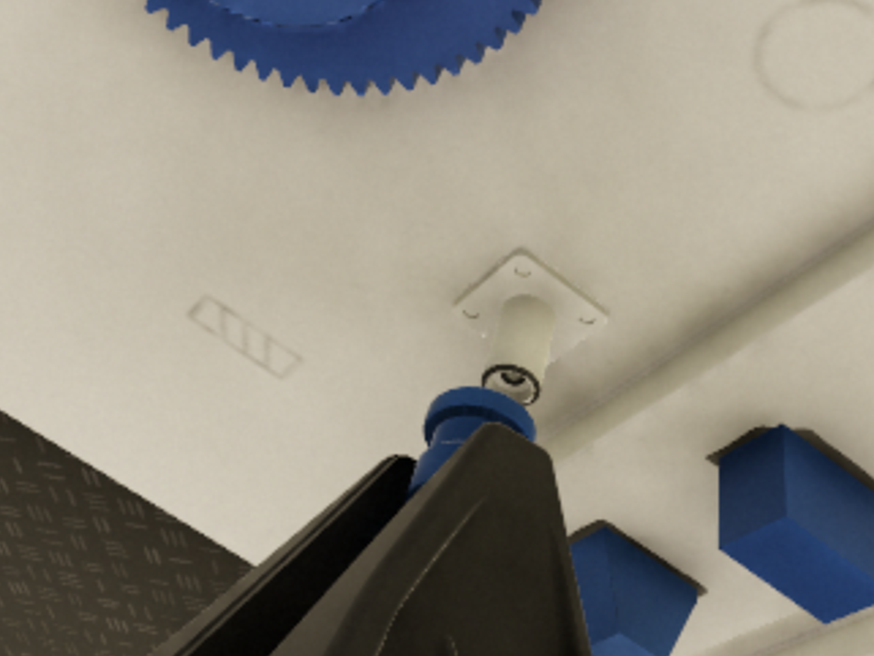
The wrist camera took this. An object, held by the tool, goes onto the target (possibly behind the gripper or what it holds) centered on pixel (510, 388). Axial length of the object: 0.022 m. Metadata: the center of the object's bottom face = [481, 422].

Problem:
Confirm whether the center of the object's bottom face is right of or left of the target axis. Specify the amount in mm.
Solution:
Left, 3 mm
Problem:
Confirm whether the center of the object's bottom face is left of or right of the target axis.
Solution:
Left
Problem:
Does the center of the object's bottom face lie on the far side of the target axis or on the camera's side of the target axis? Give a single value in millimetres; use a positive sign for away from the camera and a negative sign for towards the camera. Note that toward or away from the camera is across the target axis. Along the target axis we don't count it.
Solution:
-2
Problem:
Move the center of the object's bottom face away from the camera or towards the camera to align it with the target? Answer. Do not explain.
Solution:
Away
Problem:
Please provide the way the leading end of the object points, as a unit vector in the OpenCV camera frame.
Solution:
[0.22, -0.61, 0.76]
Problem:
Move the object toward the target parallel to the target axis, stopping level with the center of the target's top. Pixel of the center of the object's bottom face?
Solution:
[494, 375]
